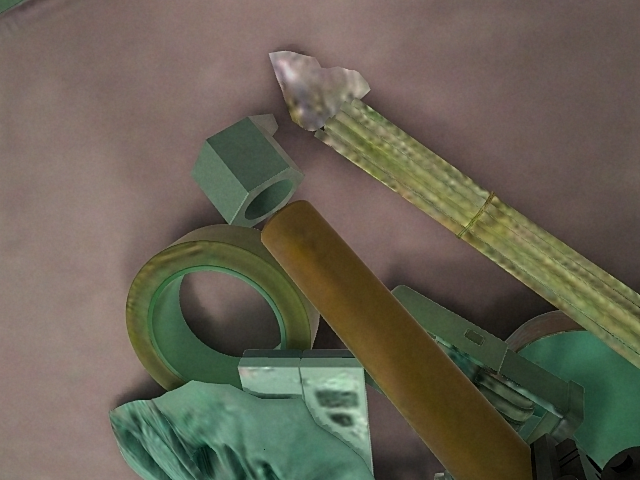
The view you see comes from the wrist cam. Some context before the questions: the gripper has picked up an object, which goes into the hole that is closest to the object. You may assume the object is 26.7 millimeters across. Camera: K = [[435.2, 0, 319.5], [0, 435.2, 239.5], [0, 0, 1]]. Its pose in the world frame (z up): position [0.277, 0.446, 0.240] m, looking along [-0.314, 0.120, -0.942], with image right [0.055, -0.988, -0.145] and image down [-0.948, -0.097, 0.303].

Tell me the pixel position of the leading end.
[284, 220]

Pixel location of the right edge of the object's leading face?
[308, 200]

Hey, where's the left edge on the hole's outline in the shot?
[245, 218]

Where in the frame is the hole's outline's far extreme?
[275, 207]

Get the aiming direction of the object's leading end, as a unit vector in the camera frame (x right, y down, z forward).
[-0.62, -0.71, 0.32]

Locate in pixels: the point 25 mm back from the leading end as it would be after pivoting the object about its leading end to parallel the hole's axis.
[320, 265]

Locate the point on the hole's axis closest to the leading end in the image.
[290, 225]

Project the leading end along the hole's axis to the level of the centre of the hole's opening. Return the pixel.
[262, 193]

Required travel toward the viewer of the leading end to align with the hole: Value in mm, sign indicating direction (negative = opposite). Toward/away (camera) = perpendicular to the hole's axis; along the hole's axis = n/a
-11.8

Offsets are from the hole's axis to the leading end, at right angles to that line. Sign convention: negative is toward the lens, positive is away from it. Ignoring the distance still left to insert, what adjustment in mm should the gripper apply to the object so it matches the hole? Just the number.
11.8

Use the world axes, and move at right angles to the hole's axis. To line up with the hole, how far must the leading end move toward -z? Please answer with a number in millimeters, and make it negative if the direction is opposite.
10.5

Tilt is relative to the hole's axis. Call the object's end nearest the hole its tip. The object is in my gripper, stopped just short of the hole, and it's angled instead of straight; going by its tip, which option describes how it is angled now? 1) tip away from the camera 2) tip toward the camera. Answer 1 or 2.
1

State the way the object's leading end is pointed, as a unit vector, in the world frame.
[0.54, 0.72, -0.43]

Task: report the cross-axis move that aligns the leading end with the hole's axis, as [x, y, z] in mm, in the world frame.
[-5.3, -0.3, -10.5]

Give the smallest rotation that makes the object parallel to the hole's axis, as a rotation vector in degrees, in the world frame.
[4, -5, -3]
